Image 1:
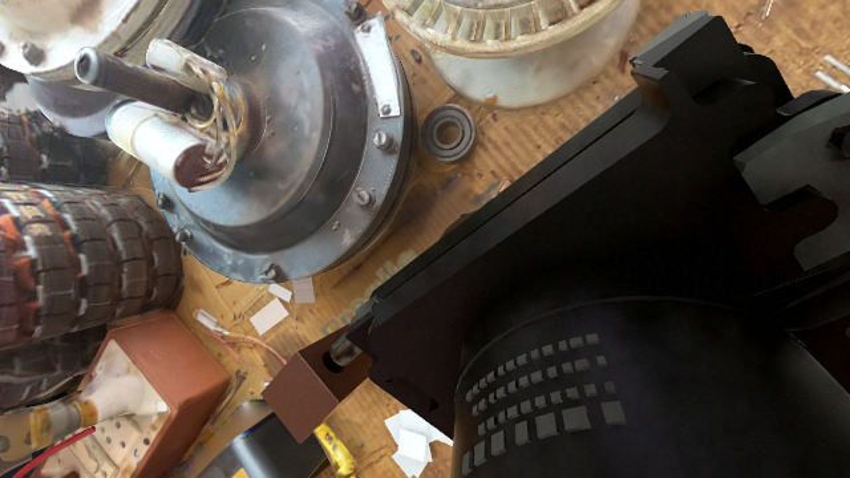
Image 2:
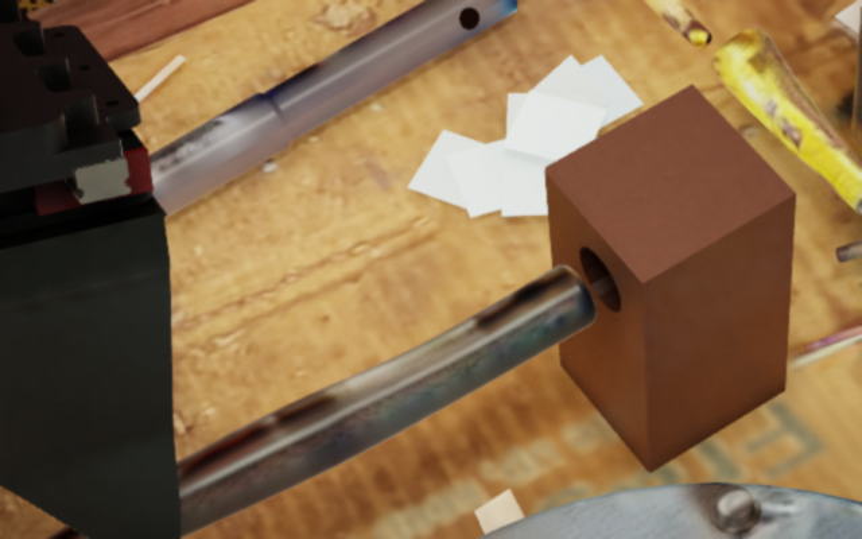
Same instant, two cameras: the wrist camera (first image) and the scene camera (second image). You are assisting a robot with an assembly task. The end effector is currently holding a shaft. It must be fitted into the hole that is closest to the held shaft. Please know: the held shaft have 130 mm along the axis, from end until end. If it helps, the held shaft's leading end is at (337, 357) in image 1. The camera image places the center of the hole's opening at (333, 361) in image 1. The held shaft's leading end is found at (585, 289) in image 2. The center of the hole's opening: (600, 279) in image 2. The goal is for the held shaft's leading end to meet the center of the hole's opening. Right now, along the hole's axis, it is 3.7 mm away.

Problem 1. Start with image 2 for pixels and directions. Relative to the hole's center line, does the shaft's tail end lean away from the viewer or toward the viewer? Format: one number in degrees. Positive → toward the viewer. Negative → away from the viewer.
-3

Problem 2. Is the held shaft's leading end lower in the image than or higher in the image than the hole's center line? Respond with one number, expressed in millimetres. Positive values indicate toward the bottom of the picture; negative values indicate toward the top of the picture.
+0.3

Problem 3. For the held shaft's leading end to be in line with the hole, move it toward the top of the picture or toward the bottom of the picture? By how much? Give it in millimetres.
0.3 mm up

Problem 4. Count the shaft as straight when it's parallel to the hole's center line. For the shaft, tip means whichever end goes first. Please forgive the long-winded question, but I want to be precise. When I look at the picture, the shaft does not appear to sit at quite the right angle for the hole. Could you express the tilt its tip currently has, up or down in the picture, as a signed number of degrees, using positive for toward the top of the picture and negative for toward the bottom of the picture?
-3°

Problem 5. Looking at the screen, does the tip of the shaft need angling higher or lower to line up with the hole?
Higher

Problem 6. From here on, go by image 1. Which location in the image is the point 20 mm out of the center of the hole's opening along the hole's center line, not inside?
(354, 339)

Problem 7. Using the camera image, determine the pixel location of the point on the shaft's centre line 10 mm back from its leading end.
(348, 346)

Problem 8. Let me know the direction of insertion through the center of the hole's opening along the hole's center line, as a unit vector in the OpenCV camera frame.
[-0.64, 0.72, 0.26]

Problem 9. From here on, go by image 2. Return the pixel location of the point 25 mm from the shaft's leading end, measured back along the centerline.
(480, 344)

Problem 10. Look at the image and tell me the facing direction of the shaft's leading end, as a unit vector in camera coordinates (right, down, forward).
[0.87, -0.44, 0.20]

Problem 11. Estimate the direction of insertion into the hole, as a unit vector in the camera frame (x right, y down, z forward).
[0.84, -0.48, 0.25]

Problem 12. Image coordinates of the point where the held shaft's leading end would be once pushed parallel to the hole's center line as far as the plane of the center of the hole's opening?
(600, 281)

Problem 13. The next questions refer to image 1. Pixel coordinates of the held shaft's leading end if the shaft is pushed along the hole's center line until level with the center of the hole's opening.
(334, 361)
